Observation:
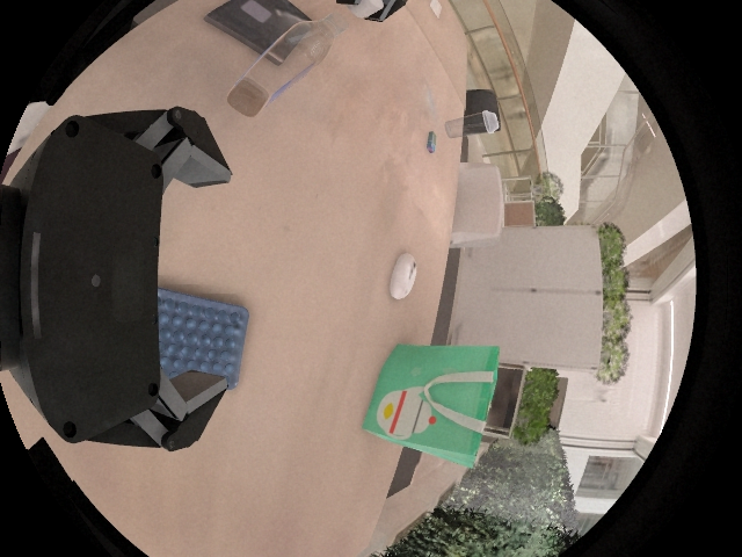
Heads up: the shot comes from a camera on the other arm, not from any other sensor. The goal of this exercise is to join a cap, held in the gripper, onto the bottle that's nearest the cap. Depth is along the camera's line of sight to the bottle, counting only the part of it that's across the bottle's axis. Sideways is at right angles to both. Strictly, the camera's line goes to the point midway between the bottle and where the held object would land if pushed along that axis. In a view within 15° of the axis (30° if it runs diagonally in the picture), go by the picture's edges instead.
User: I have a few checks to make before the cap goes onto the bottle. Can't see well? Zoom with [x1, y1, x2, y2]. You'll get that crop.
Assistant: [290, 0, 410, 120]
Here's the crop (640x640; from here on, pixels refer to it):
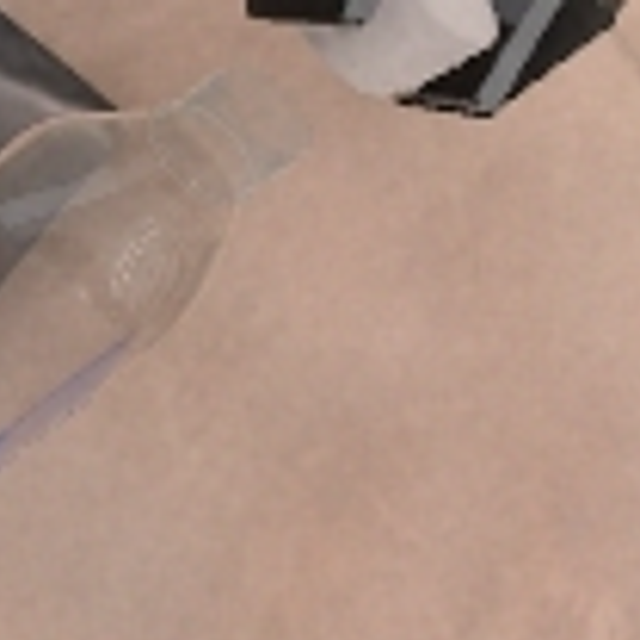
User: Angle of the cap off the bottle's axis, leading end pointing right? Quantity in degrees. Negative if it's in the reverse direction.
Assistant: 0
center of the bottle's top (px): (261, 114)
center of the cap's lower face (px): (343, 40)
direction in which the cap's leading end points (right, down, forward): [-0.78, -0.03, 0.62]
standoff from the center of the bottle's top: 24.4 mm
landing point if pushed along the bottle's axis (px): (249, 101)
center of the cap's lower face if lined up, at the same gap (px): (356, 54)
